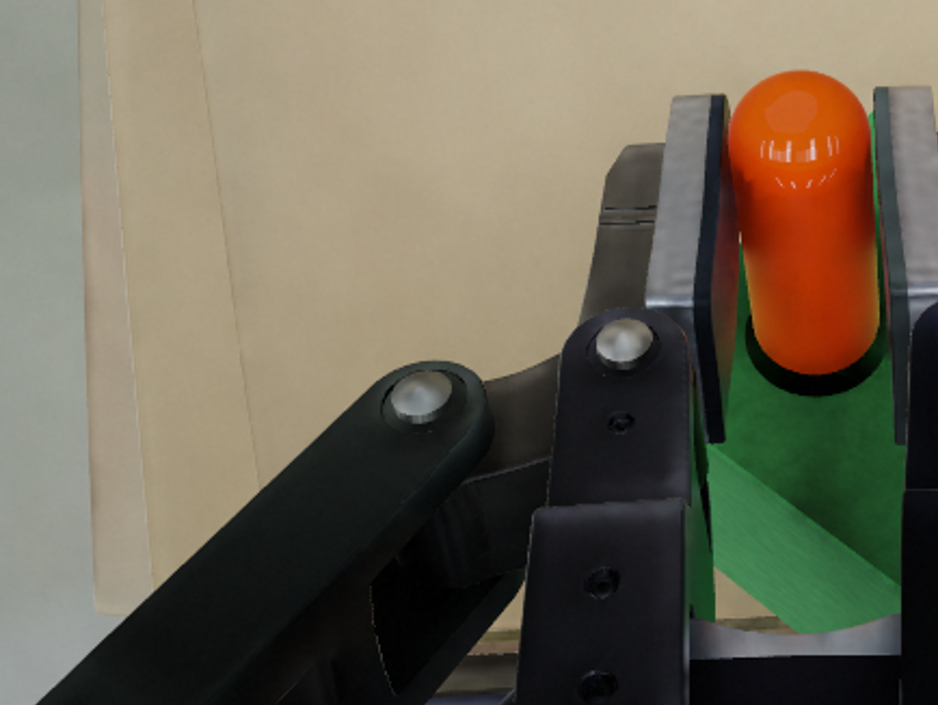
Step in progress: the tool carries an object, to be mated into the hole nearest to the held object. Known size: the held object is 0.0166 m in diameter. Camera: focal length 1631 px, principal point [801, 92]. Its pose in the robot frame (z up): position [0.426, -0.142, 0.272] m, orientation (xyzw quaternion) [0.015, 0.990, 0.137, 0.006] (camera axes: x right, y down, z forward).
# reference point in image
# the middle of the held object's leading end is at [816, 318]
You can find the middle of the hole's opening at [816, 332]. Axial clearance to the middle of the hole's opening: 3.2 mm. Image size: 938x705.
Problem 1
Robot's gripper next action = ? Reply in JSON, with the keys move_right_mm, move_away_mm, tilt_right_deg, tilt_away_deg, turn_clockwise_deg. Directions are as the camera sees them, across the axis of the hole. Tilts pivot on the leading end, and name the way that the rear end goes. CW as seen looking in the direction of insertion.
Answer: {"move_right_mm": 0.0, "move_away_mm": -0.1, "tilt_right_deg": 1, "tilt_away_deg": 4, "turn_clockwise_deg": 0}

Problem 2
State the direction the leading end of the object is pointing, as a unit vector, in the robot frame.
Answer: [-0.02, 0.79, -0.62]

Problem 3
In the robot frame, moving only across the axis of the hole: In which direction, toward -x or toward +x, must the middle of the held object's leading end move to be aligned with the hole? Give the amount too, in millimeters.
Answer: 0 mm

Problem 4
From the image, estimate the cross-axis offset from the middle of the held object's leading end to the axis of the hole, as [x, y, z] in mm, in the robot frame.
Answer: [0.0, 0.0, 0.1]

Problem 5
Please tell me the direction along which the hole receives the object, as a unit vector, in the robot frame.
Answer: [-0.01, 0.83, -0.56]

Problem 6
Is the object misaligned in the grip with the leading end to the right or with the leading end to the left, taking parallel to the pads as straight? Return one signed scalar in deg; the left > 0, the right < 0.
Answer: 0
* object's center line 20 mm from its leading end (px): [808, 240]
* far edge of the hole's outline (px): [813, 271]
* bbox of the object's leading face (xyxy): [753, 264, 879, 376]
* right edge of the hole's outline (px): [889, 327]
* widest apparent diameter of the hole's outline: 145 px
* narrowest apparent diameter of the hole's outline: 125 px
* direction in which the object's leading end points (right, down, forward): [0.05, 0.59, 0.81]
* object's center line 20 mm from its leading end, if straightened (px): [810, 231]
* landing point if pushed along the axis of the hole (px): [817, 331]
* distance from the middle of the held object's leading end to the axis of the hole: 0 mm
